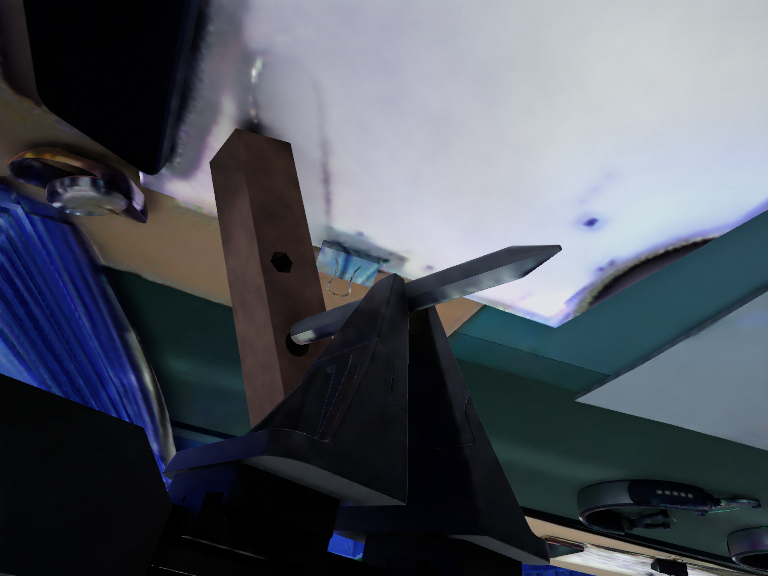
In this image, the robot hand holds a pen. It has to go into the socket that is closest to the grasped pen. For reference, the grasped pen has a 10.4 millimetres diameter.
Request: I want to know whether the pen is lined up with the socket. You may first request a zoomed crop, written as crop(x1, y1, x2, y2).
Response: crop(280, 290, 380, 390)
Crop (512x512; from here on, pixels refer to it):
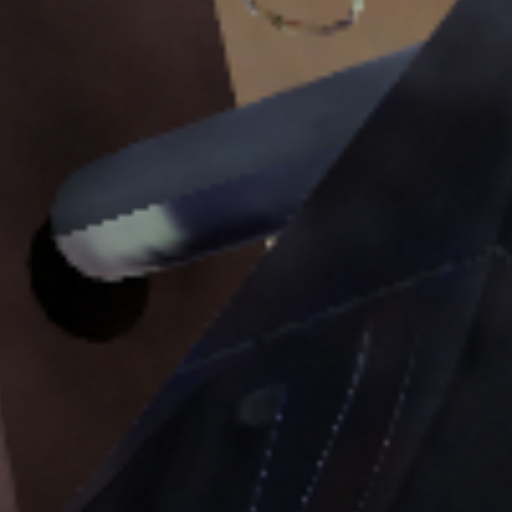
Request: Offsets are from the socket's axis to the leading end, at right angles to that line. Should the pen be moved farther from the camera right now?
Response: No
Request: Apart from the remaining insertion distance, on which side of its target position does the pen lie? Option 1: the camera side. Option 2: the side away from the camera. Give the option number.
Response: 2
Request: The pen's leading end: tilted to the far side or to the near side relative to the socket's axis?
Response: Far side
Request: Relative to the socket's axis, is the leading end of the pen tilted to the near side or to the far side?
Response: Far side
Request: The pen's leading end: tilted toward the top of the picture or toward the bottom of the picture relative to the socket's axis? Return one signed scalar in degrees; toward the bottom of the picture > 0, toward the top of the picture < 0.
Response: -6
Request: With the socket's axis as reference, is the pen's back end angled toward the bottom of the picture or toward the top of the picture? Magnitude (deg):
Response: Down, 6°
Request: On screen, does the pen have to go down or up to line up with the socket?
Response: Down
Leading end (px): (96, 224)
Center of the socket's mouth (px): (90, 273)
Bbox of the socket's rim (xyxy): [27, 205, 150, 343]
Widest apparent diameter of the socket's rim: 140 px
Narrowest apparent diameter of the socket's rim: 115 px
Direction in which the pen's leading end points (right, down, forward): [-0.63, 0.24, 0.74]
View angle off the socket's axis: 36°
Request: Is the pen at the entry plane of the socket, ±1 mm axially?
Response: Yes
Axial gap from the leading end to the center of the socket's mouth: 0.7 mm
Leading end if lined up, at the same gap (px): (94, 271)
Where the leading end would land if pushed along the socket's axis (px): (92, 226)
